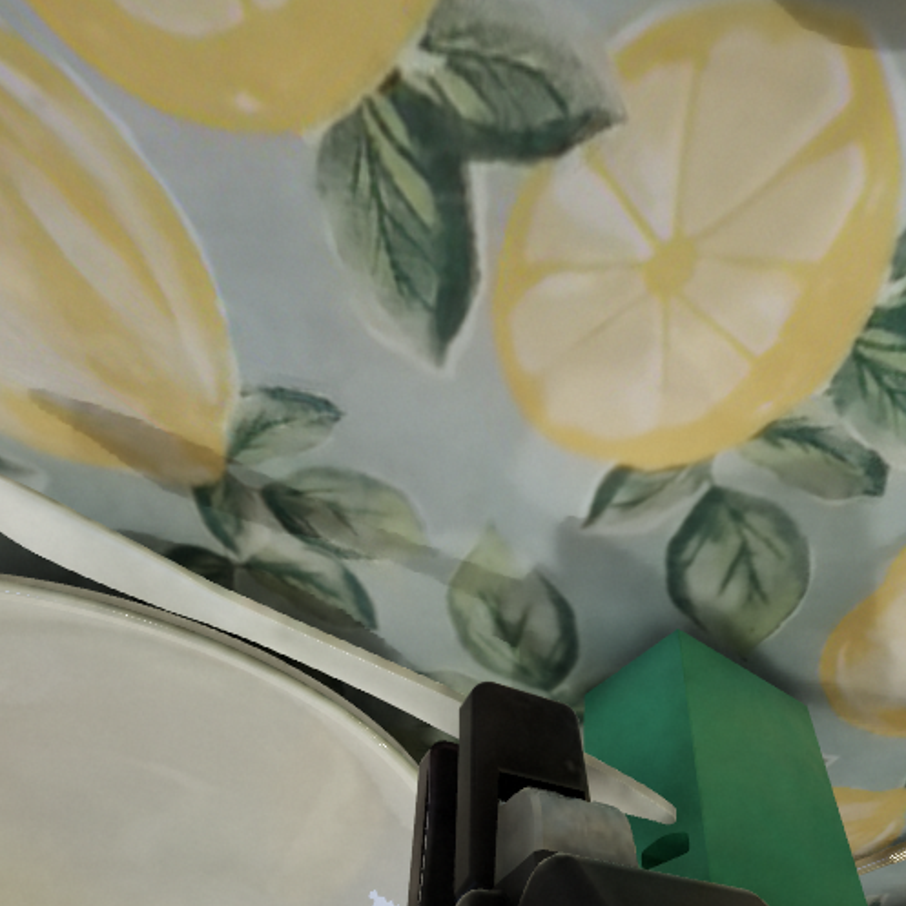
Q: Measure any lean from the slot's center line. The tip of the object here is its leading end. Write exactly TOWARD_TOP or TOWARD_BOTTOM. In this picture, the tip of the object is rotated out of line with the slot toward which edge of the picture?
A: TOWARD_BOTTOM
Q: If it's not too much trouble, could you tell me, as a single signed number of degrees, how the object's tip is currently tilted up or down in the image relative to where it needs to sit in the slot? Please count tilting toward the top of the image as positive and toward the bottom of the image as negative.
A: -2°
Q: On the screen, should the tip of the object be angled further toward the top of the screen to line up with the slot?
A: Yes
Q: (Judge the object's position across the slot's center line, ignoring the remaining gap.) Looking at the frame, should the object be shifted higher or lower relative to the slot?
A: Lower
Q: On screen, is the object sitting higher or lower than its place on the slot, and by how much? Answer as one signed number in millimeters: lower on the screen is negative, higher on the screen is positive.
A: +6.6 mm
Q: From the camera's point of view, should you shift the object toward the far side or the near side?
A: The far side
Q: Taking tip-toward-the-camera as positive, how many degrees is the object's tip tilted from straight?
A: 13 degrees
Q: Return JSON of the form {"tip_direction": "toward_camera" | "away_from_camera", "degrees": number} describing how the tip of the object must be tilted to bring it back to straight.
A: {"tip_direction": "away_from_camera", "degrees": 13}
